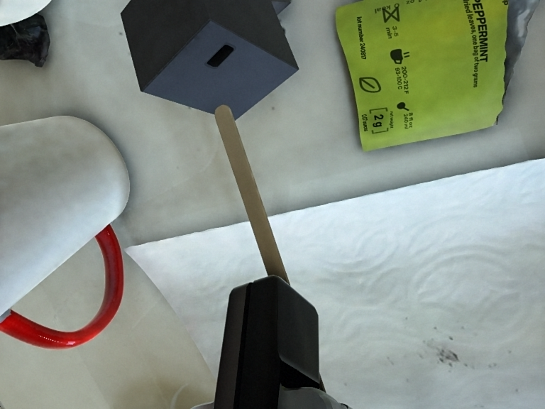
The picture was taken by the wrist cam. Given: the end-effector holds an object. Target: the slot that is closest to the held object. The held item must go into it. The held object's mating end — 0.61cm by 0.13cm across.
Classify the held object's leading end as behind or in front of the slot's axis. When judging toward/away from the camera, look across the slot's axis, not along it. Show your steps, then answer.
Leading end at [220, 106], slot at [220, 56]
Gap along the axis ≈ 18.1 mm
Pushed straight in, it lands at [204, 57]
Its miss has a component of 4.0 px toward the viewer
Scale that way ≈ 2.2 px/mm
Offset = 4.0 / 2.2 = 1.8 mm
Answer: in front
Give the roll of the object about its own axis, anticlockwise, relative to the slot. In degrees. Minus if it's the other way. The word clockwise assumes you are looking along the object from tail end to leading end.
-3
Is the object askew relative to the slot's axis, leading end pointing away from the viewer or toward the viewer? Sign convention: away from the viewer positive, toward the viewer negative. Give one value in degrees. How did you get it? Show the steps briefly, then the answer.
If it were straight, the object would be seen about 57° from end-on
It's seen about 68° from end-on
Its tail end leans 68 - 57 = 11° away from the viewer, so its leading end points toward the viewer
Answer: -11
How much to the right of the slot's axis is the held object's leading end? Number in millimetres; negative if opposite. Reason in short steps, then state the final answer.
Leading end at [220, 106], slot at [220, 56]
Gap along the axis ≈ 18.1 mm
Pushed straight in, it lands at [204, 57]
Its miss has a component of 15.9 px to the left
Scale that way ≈ 3.25 px/mm
Offset = 15.9 / 3.25 = 4.9 mm
Answer: -4.9
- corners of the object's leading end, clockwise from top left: [212, 110], [225, 102], [228, 102], [215, 111]
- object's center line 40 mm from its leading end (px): [263, 236]
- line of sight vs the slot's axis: 51°
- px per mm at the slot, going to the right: 3.2
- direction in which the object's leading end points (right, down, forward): [-0.32, -0.94, 0.12]
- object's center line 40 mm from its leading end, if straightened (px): [261, 233]
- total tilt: 11°
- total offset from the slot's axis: 5.2 mm
